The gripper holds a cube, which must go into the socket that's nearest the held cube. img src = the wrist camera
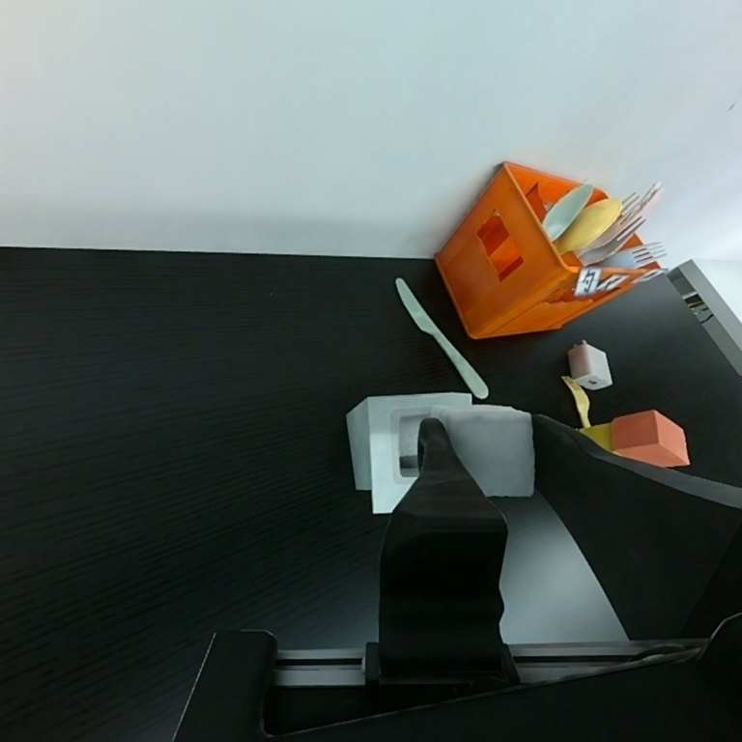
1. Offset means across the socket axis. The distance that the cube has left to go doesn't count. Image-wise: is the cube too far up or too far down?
Too far up
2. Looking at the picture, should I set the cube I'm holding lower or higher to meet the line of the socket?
lower
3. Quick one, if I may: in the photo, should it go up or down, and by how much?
Down, 9 mm
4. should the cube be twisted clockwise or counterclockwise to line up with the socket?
counterclockwise
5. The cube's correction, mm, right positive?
-10 mm
